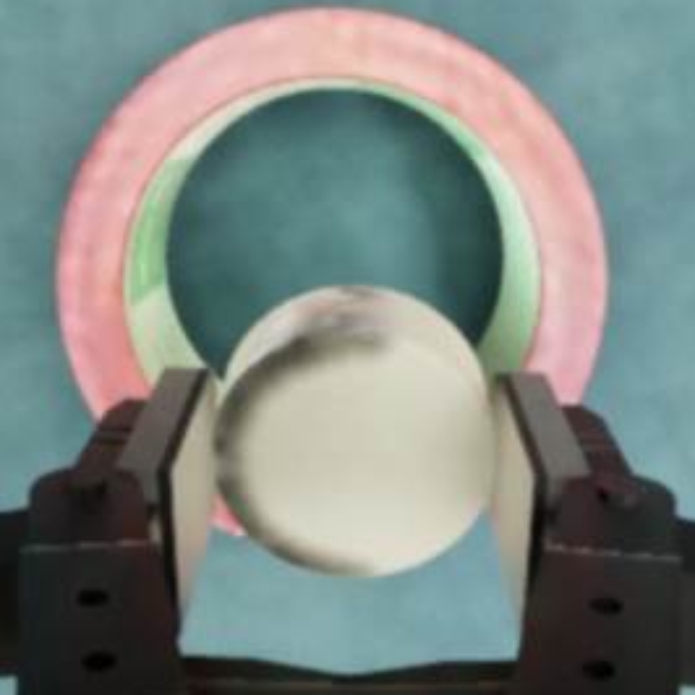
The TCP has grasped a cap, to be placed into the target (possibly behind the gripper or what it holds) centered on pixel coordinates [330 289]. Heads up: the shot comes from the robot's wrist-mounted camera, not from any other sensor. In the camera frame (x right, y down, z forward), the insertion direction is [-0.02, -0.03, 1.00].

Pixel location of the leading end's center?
x=354, y=405
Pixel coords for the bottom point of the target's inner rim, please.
x=332, y=494
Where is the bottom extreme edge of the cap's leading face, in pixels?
x=355, y=515
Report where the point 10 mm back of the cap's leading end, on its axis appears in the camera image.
x=354, y=436
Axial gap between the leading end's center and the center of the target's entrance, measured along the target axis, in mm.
Unclear from nearly end-on: roughly 25 to 46 mm. A look from the side would settle it.
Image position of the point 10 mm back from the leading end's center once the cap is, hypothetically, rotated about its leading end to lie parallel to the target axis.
x=354, y=422
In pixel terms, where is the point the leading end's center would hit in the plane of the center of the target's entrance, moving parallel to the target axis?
x=353, y=367
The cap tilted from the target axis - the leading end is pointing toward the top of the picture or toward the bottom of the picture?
up
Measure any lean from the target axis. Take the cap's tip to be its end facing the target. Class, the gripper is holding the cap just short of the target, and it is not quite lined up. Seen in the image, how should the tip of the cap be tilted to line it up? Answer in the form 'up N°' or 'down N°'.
down 13°
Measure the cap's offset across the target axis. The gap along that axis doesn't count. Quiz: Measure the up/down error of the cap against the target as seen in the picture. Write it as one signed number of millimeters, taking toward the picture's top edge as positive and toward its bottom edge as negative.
-14.1 mm
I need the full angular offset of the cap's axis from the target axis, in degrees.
13 degrees
